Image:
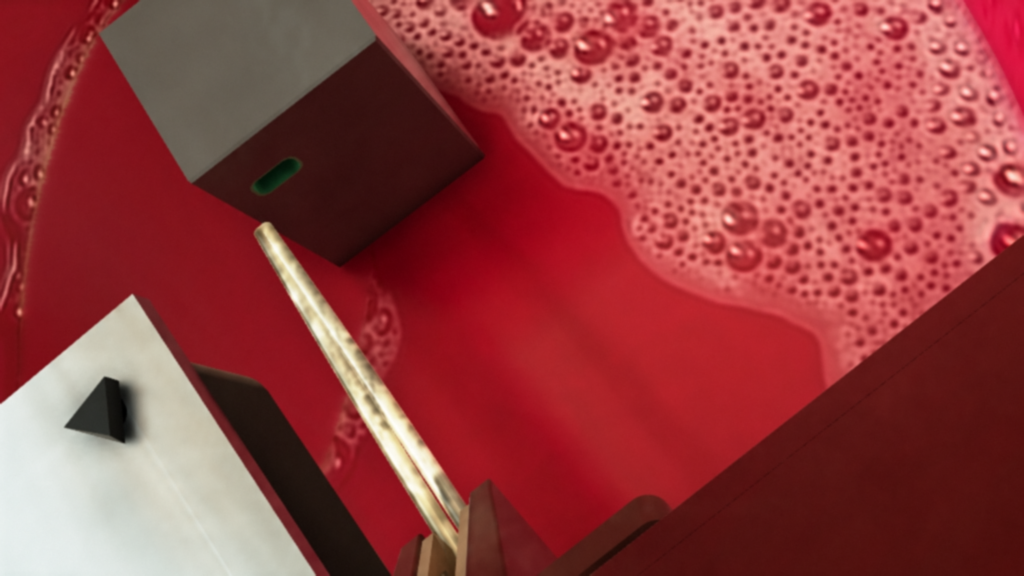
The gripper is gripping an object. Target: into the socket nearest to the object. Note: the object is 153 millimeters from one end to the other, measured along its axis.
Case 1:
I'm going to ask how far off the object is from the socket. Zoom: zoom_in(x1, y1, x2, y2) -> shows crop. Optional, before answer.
zoom_in(100, 150, 360, 410)
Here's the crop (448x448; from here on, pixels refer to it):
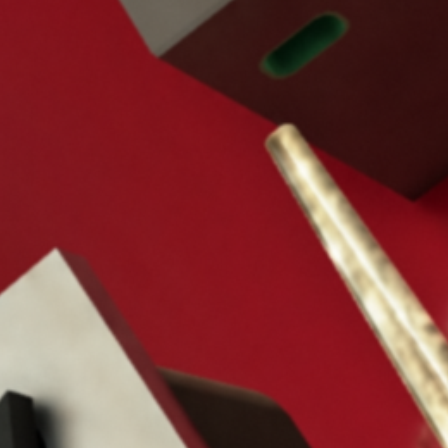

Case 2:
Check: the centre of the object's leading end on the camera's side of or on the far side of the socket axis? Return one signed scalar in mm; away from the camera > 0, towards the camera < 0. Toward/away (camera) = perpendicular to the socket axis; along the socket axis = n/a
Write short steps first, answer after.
Leading end at [277, 132], socket at [304, 45]
Gap along the axis ≈ 8.0 mm
Pushed straight in, it lands at [236, 66]
Its miss has a component of 16.9 px towards the camera
Scale that way ≈ 5.42 px/mm
Offset = 16.9 / 5.42 = 3.1 mm
So: -3.1

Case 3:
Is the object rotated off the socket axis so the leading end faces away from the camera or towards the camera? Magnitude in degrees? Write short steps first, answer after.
Leading end at [277, 132]
20 mm back along its center line: [382, 295]
If it were straight, that would be at [386, 306]
The difference has a component of 10.5 px towards the camera
At about 4.39 px/mm, that's 10.5 / 4.39 = 2.4 mm
Its back end leans asin(2.4 / 20) = 7° that way, so its leading end points away from the camera
So: away, 7°
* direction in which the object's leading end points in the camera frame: [-0.54, -0.72, 0.43]
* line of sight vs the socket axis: 61°
